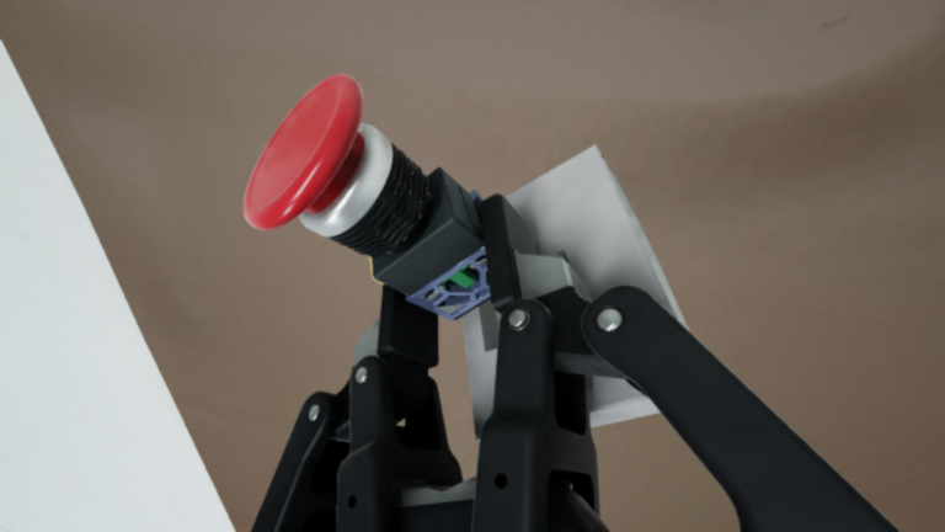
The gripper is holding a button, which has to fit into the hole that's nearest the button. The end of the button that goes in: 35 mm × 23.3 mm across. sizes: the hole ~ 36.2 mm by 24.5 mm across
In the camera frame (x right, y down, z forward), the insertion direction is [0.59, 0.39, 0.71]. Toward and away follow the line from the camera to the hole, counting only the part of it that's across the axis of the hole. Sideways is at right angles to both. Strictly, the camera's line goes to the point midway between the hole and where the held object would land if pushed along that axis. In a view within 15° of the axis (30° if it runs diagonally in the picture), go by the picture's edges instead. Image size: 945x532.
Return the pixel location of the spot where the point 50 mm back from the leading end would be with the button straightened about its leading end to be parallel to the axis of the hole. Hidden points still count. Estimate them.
(382, 206)

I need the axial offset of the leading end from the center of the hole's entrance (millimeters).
1.4 mm

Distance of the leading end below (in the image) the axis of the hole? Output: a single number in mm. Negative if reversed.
-0.3

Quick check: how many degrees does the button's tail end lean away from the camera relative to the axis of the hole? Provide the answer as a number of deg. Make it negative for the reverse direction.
0.3

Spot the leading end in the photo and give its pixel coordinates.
(485, 274)

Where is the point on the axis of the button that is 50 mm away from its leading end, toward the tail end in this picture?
(382, 205)

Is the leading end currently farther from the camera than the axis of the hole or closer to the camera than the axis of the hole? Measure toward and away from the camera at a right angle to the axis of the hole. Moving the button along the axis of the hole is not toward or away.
farther

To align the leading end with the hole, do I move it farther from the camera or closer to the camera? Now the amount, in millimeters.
closer, 19.9 mm

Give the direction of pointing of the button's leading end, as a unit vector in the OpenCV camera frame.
[0.59, 0.39, 0.71]

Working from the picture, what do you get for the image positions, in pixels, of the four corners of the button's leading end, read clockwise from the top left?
(444, 275), (515, 227), (535, 273), (455, 321)

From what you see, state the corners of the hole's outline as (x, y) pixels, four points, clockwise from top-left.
(476, 289), (564, 248), (585, 315), (485, 352)

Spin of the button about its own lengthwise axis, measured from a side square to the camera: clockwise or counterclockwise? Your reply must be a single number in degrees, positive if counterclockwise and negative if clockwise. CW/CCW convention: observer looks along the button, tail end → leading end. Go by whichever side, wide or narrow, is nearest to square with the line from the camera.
-30.3

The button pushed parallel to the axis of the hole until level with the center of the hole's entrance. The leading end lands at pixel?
(487, 275)

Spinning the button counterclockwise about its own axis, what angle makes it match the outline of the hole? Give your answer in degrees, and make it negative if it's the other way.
-8.3

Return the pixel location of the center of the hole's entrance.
(524, 301)

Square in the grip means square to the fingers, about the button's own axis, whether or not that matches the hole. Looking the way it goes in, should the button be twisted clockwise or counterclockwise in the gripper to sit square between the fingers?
It should be twisted clockwise in the gripper.

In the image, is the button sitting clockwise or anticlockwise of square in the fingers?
anticlockwise

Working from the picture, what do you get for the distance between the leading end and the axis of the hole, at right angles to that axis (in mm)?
19.9 mm
